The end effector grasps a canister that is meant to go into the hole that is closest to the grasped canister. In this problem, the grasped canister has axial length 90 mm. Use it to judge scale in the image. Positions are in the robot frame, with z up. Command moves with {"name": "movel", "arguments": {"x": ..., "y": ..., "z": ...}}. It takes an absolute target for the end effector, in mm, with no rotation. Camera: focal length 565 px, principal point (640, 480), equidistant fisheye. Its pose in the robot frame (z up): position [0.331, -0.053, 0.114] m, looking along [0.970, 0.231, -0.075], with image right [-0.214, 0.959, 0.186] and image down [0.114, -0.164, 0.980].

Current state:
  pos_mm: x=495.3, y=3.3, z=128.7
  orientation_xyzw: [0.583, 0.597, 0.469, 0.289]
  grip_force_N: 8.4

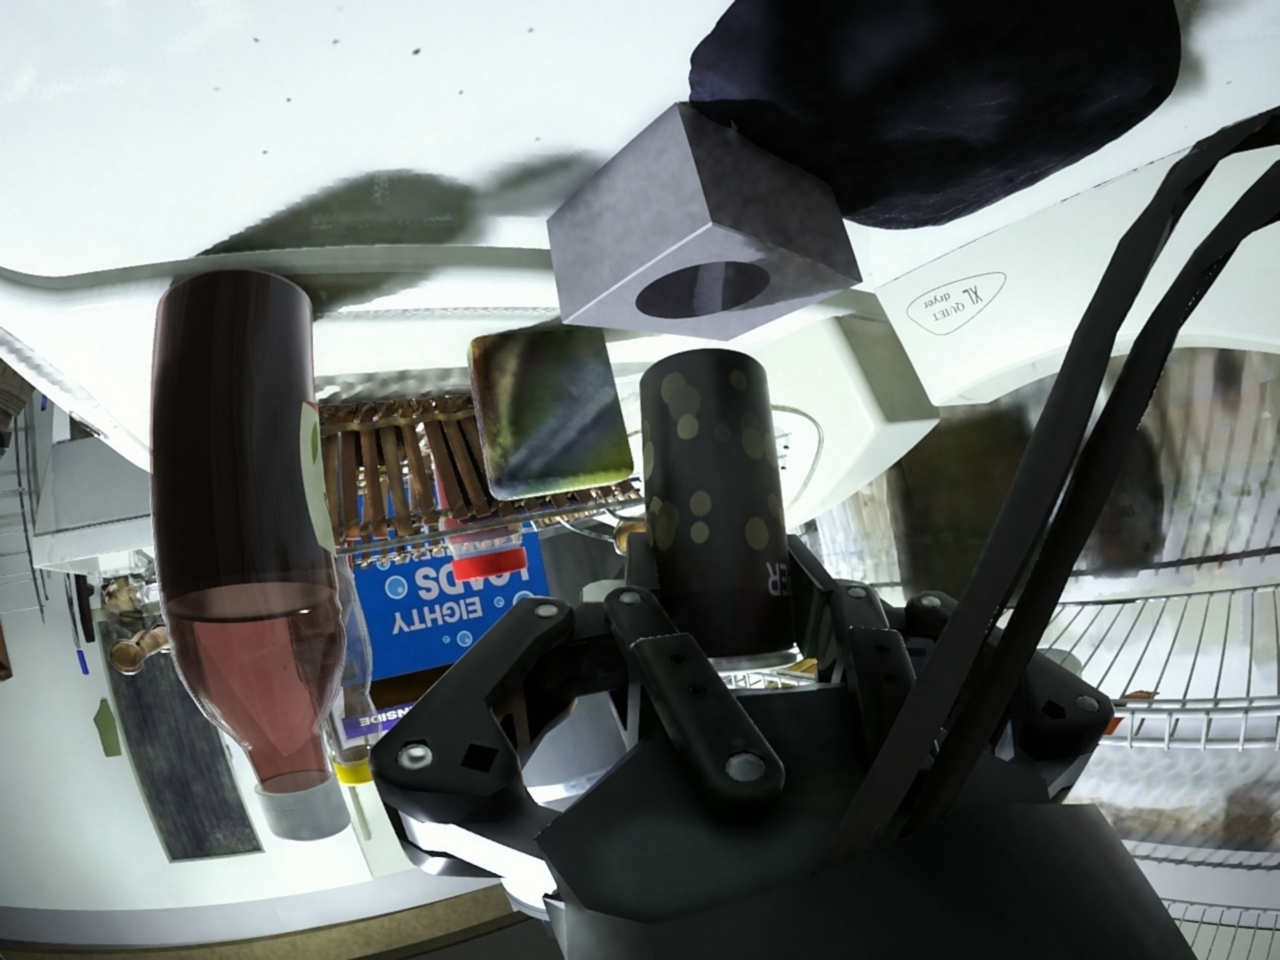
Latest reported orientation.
[0.583, 0.597, 0.469, 0.289]

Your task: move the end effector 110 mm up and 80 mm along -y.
{"name": "movel", "arguments": {"x": 495.3, "y": -76.7, "z": 238.7}}

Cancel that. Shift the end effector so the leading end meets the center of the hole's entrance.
{"name": "movel", "arguments": {"x": 492.8, "y": 9.2, "z": 101.0}}
